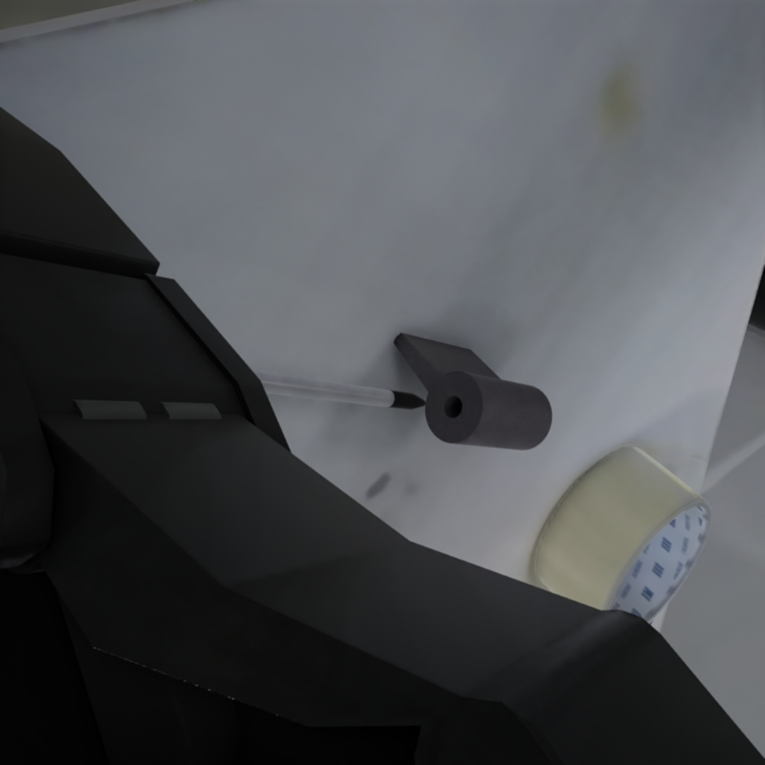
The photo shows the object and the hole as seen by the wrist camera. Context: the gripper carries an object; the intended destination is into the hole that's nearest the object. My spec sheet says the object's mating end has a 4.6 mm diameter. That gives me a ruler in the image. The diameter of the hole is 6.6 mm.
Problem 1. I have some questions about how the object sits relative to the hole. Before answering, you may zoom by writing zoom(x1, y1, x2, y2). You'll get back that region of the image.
zoom(310, 290, 540, 520)
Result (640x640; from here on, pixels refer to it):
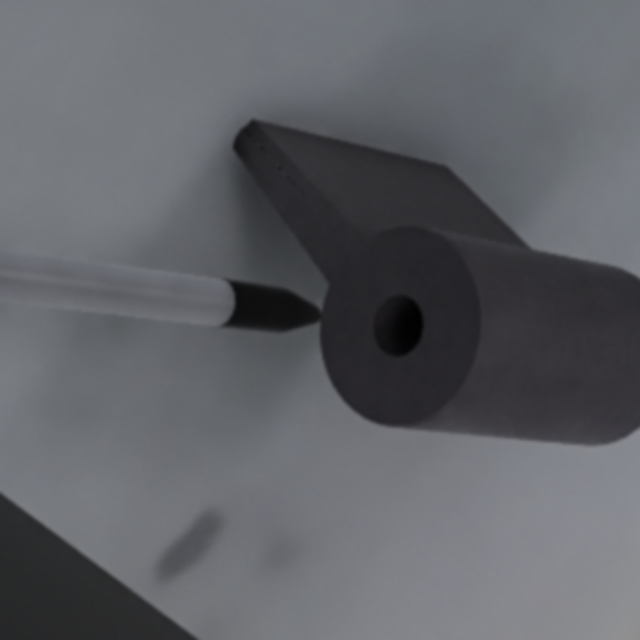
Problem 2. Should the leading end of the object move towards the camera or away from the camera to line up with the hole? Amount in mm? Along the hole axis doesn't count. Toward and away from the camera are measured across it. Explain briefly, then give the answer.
Leading end at (316, 315), hole at (398, 325)
Gap along the axis ≈ 21.4 mm
Pushed straight in, it lands at (443, 333)
Its miss has a component of 46.5 px towards the camera
Scale that way ≈ 7.69 px/mm
Offset = 46.5 / 7.69 = 6.0 mm
So: Away, 6.0 mm
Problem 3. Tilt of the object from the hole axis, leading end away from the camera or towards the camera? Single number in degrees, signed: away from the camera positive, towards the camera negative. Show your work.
If it were straight, the object would be seen about 39° from end-on
It's seen about 38° from end-on
Its tail end leans 39 - 38 = 1° towards the camera, so its leading end points away from the camera
So: 1
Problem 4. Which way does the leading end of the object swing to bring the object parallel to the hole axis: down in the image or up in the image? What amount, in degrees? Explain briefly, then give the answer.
Leading end at (316, 315)
30 mm back along its center line: (105, 287)
If it were straight, that would be at (103, 283)
The difference has a component of 3.7 px down in the image
At about 11.4 px/mm, that's 3.7 / 11.4 = 0.3 mm
Its tail end leans asin(0.3 / 30) = 1° that way, so its leading end points up in the image
So: Down, 1°
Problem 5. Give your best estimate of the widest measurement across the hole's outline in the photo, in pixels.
62 px
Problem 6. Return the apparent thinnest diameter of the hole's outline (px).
49 px
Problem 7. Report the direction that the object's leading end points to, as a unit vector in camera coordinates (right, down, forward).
[0.65, 0.10, 0.75]
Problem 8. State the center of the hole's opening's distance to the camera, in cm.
24.5 cm
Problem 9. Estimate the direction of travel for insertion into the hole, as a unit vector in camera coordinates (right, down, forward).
[0.66, 0.11, 0.74]
